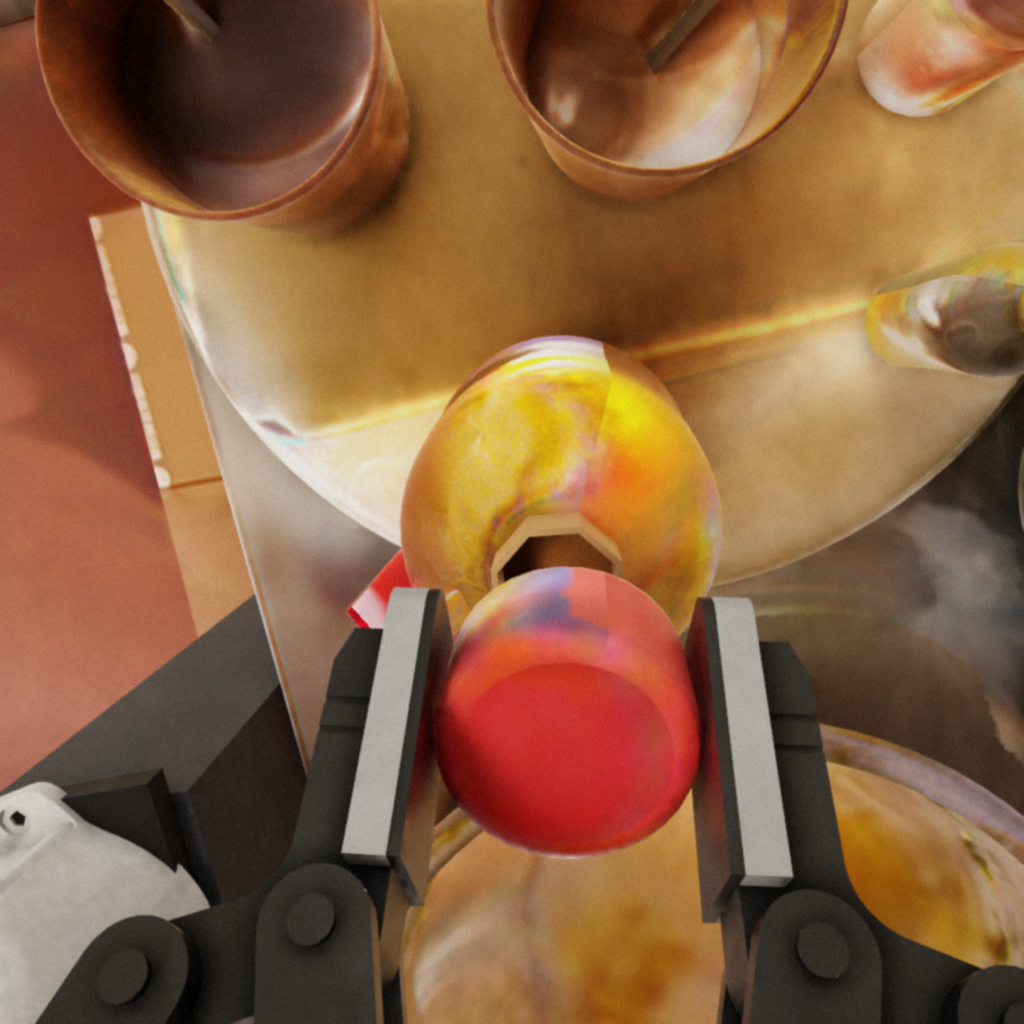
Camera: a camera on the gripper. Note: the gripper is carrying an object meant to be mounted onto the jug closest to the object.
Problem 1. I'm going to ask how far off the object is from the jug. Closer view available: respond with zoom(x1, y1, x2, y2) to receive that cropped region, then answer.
zoom(350, 430, 790, 870)
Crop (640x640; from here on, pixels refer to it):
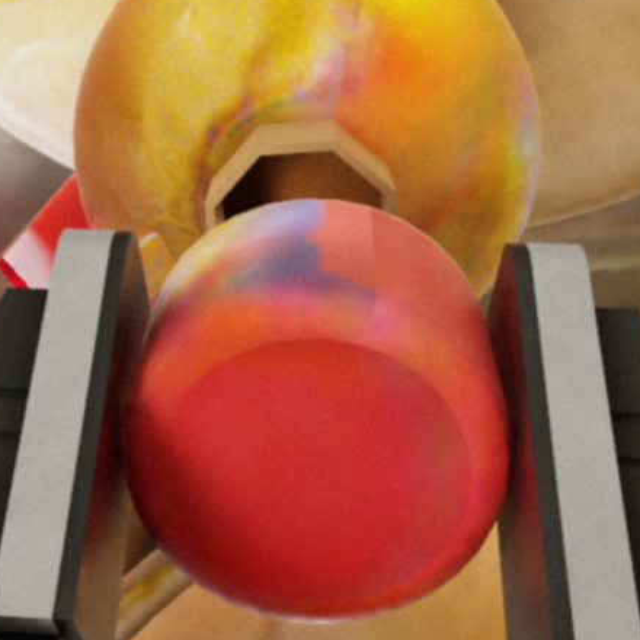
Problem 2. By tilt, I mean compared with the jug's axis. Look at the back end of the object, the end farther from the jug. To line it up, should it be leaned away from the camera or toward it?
Toward it
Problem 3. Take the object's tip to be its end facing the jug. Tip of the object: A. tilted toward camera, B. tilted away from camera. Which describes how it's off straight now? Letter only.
A
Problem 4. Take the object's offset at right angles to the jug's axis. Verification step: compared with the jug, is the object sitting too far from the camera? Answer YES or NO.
NO
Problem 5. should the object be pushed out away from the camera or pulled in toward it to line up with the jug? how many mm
pushed out away from the camera, 2 mm
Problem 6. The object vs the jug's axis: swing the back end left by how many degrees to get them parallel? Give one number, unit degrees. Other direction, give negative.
-1
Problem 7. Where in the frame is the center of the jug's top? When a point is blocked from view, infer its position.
(303, 237)
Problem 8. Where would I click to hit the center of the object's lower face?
(316, 349)
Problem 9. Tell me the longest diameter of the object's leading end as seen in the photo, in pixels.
338 px
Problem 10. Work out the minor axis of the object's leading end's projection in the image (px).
295 px
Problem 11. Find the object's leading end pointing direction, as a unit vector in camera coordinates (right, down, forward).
[0.07, -0.33, 0.94]
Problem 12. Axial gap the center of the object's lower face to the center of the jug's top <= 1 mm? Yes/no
No
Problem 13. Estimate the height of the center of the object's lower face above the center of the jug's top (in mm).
51 mm
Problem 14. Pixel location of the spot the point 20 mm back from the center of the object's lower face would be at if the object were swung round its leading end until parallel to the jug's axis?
(318, 432)
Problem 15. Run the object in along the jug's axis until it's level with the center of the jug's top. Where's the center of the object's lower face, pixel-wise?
(313, 221)
